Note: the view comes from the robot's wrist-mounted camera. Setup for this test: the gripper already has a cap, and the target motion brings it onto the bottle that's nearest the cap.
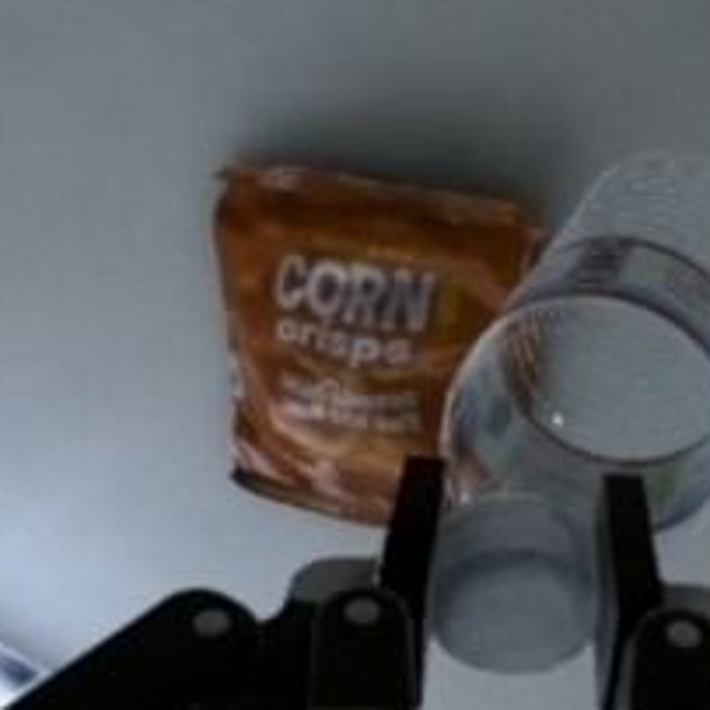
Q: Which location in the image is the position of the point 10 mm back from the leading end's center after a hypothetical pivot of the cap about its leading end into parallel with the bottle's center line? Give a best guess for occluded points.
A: [496, 597]
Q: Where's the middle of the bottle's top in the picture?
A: [547, 532]
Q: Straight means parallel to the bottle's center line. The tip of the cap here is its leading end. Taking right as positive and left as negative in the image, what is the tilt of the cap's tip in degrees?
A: -15°
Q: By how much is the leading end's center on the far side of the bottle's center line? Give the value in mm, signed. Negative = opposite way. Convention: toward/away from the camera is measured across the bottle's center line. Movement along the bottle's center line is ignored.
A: -10.2
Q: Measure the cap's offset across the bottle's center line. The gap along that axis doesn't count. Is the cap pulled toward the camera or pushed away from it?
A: pulled
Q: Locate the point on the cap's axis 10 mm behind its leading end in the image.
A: [513, 599]
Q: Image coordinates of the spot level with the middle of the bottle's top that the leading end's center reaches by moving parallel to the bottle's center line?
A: [547, 485]
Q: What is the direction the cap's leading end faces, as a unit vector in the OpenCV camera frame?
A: [-0.02, -0.33, 0.94]
